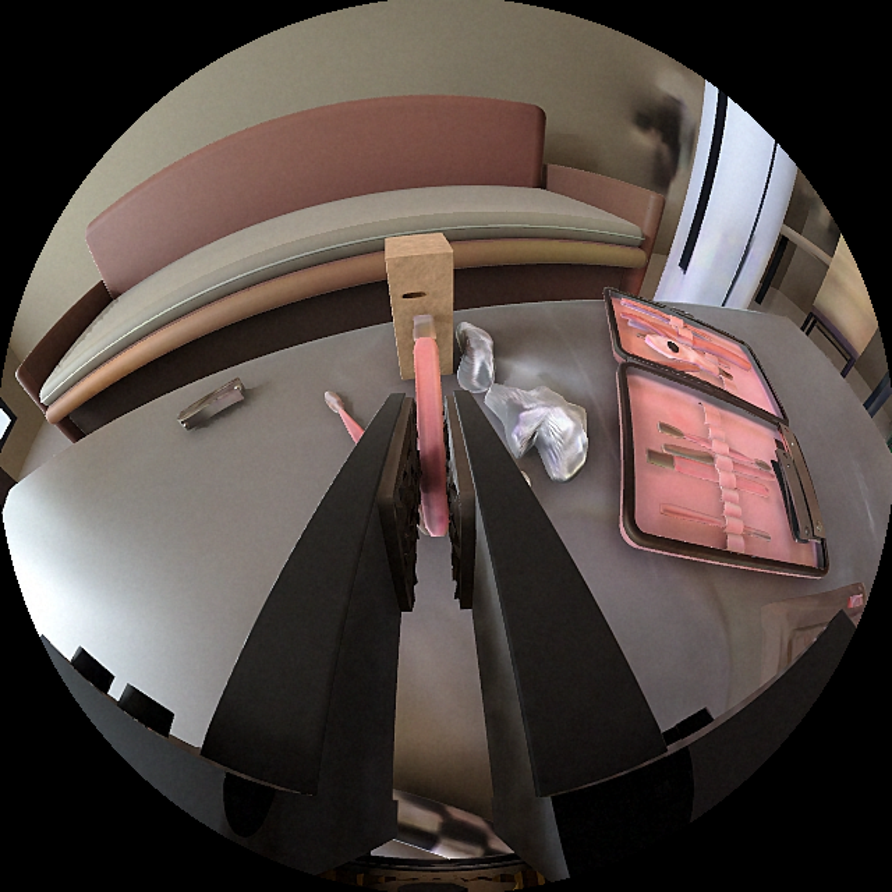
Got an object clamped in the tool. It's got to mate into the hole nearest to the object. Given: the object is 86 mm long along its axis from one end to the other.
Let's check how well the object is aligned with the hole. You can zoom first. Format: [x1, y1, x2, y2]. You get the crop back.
[350, 240, 490, 380]
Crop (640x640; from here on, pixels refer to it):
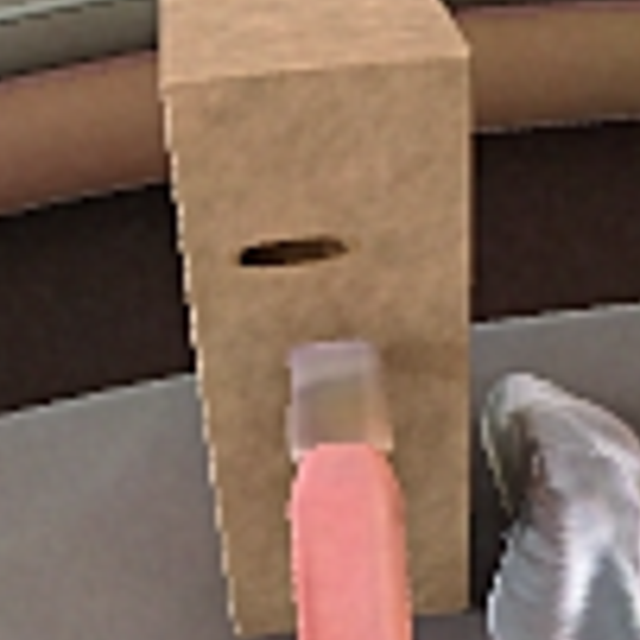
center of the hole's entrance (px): (293, 252)
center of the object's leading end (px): (336, 347)
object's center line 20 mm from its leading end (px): (345, 500)
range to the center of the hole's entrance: 12.8 cm
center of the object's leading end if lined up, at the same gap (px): (295, 264)
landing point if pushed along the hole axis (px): (333, 334)

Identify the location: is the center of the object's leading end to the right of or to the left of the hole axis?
right

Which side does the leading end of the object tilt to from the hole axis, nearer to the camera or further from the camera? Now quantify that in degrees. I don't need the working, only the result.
8.3° nearer

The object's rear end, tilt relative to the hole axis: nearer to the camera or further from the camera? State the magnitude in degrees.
8.3° further

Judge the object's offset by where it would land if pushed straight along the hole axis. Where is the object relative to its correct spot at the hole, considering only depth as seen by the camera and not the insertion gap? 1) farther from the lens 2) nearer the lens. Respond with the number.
1

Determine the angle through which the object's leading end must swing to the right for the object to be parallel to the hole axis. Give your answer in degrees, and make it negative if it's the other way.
-5.6
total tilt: 10.0°
